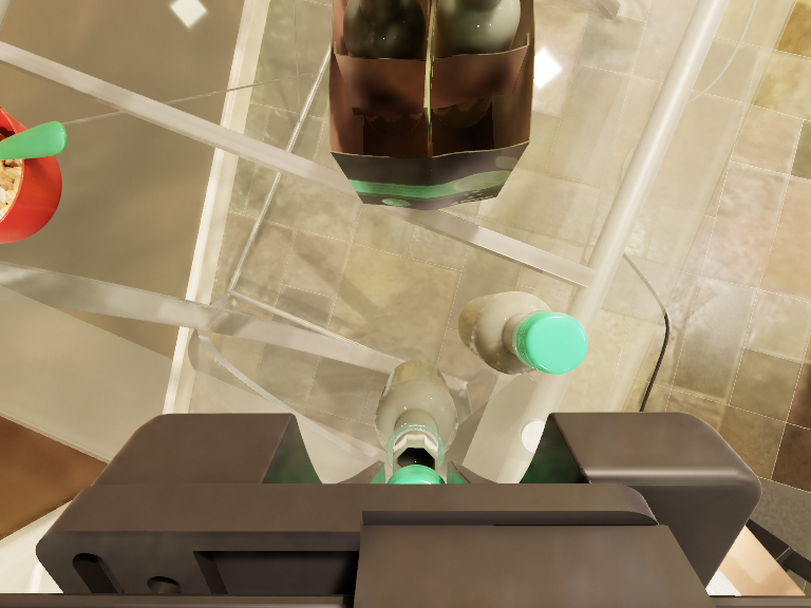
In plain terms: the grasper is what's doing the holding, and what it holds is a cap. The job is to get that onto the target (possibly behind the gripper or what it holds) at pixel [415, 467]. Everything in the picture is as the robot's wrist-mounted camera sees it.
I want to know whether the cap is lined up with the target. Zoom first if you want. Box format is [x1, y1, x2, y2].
[350, 430, 490, 570]
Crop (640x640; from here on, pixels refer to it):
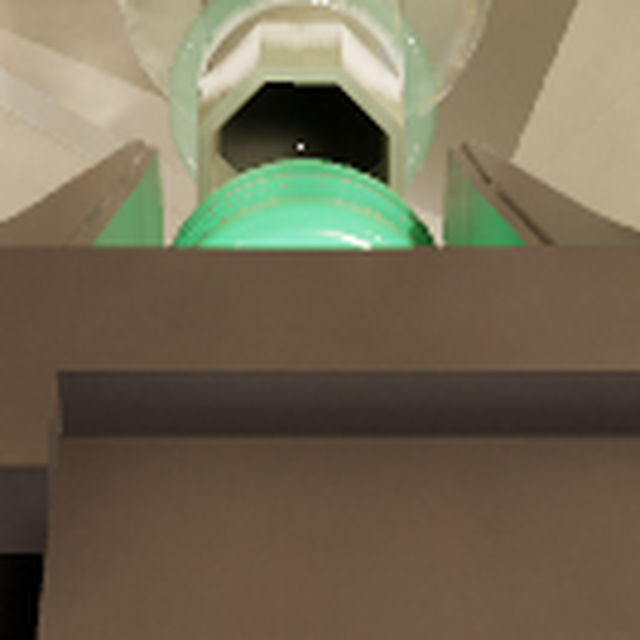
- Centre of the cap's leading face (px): (304, 319)
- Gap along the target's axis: 10.9 mm
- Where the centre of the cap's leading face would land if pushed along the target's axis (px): (304, 261)
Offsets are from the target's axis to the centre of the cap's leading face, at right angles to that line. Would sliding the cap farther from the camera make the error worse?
Yes
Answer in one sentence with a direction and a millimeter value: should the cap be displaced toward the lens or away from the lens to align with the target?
It should be displaced 8.2 mm toward the lens.
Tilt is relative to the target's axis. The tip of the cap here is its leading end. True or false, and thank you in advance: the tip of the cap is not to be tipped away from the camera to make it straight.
True
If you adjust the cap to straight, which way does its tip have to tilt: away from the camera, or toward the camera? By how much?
Toward the camera, 10 degrees
